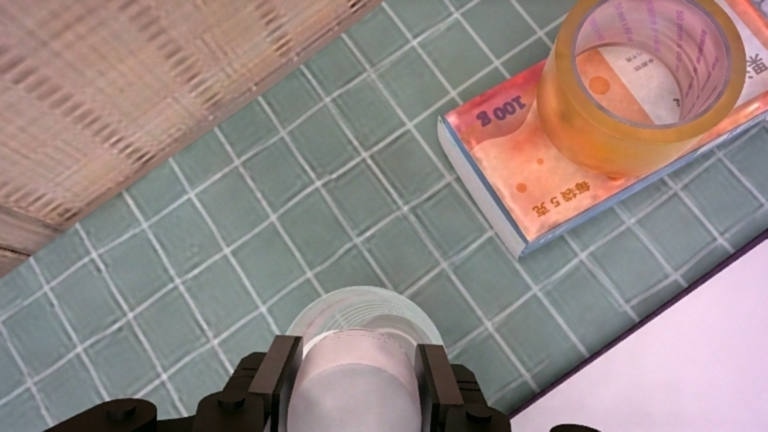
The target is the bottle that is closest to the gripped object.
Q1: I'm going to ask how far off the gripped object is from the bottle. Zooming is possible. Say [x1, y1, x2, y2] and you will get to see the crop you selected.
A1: [260, 222, 470, 432]
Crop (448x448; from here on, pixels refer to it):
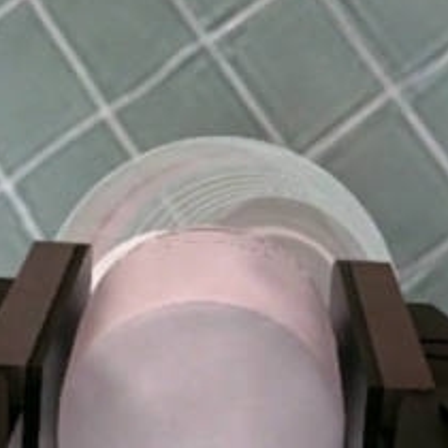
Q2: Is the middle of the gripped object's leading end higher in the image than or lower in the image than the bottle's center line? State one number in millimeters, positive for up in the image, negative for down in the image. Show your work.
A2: Leading end at [206, 343], bottle at [169, 333]
Gap along the axis ≈ 7.0 mm
Pushed straight on, it lands at [212, 341]
Its miss has a component of 7.9 px down in the image
Scale that way ≈ 8.12 px/mm
Offset = 7.9 / 8.12 = 1.0 mm
Answer: -1.0
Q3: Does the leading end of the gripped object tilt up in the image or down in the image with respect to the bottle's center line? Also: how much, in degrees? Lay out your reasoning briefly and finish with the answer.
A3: Leading end at [206, 343]
20 mm back along its center line: [201, 430]
If it were straight, that would be at [185, 351]
The difference has a component of 79.8 px down in the image
At about 9.84 px/mm, that's 79.8 / 9.84 = 8.1 mm
Its back end leans asin(8.1 / 20) = 24° that way, so its leading end points up in the image
Answer: Up, 24°
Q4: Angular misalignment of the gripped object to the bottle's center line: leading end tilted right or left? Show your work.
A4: Leading end at [206, 343]
20 mm back along its center line: [201, 430]
If it were straight, that would be at [185, 351]
The difference has a component of 14.2 px right
At about 9.34 px/mm, that's 14.2 / 9.34 = 1.5 mm
Its back end leans asin(1.5 / 20) = 4° that way, so its leading end points left
Answer: Left
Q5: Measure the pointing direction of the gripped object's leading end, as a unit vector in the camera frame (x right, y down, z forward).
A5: [-0.02, -0.18, 0.98]
